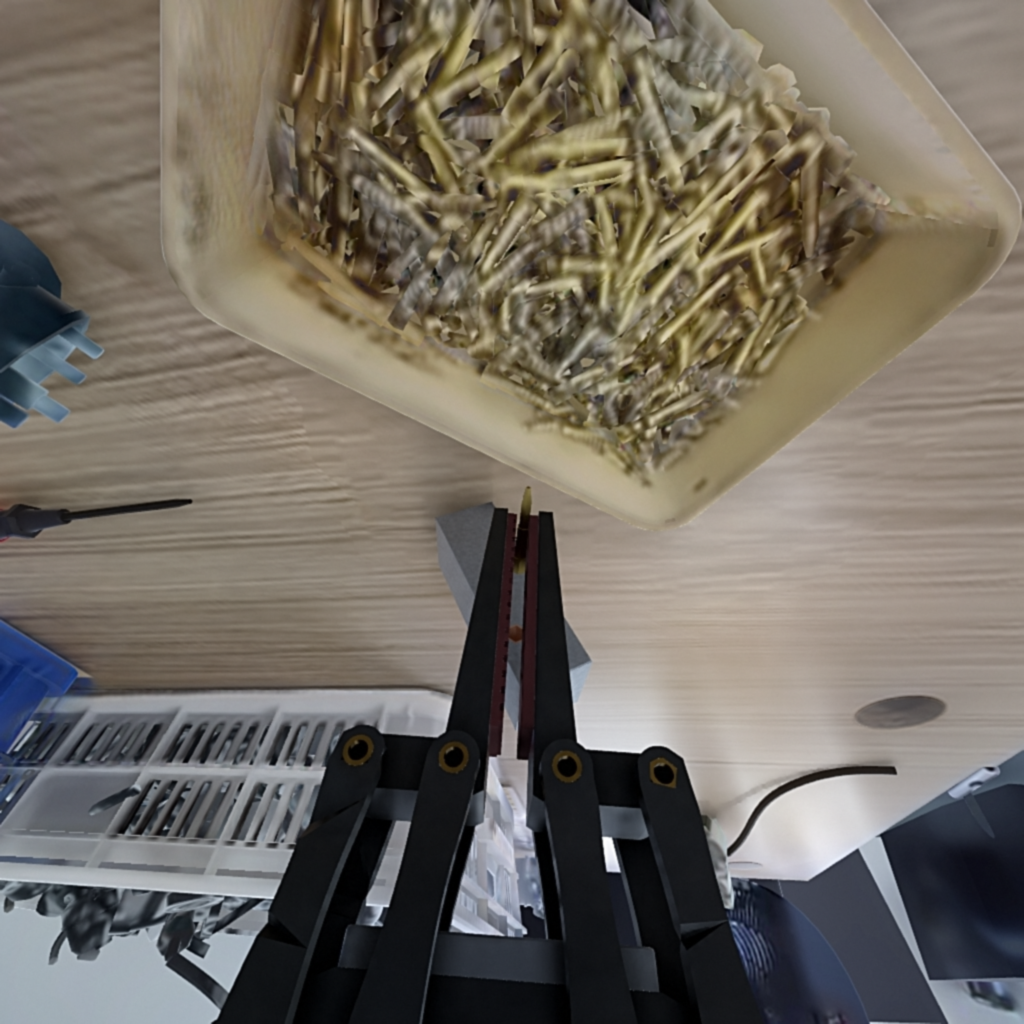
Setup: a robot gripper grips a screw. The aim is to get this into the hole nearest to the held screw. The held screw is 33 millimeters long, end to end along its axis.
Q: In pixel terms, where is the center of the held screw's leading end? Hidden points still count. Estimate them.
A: [518, 569]
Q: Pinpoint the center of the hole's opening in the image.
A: [516, 633]
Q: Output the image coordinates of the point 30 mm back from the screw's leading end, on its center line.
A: [527, 495]
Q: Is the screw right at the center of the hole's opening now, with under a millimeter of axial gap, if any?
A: no
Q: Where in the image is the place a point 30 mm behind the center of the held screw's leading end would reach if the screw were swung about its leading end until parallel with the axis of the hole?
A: [525, 510]
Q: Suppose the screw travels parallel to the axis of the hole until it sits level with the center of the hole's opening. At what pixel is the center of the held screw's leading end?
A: [512, 617]
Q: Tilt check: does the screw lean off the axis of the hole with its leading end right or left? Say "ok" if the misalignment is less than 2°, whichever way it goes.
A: ok
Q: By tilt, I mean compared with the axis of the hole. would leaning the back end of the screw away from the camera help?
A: no
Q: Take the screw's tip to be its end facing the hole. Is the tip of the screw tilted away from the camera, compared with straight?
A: No
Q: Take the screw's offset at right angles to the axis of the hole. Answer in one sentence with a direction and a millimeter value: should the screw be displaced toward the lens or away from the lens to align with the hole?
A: It should be displaced 7.3 mm toward the lens.
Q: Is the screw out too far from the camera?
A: Yes
